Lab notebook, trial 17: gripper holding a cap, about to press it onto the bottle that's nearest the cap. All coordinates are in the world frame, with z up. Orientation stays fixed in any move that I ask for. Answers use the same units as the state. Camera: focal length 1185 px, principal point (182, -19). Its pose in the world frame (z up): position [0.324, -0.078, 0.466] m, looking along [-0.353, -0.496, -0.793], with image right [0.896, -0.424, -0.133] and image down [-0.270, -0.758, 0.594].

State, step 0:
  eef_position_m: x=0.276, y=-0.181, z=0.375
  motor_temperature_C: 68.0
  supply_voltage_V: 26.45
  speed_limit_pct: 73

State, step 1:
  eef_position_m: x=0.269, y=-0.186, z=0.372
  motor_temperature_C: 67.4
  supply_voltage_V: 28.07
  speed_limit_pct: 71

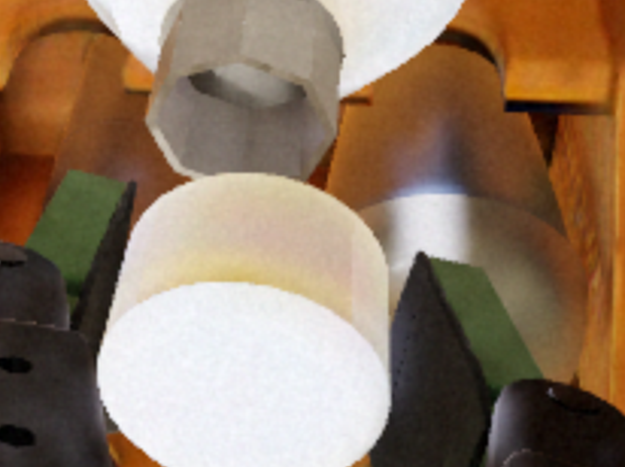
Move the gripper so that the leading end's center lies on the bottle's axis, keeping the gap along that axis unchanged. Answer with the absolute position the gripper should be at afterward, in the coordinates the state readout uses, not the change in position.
x=0.265, y=-0.184, z=0.372

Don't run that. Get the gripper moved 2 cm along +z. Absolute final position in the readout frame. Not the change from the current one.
x=0.269, y=-0.186, z=0.392

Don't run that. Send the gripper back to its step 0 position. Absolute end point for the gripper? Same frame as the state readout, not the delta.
x=0.276, y=-0.181, z=0.375
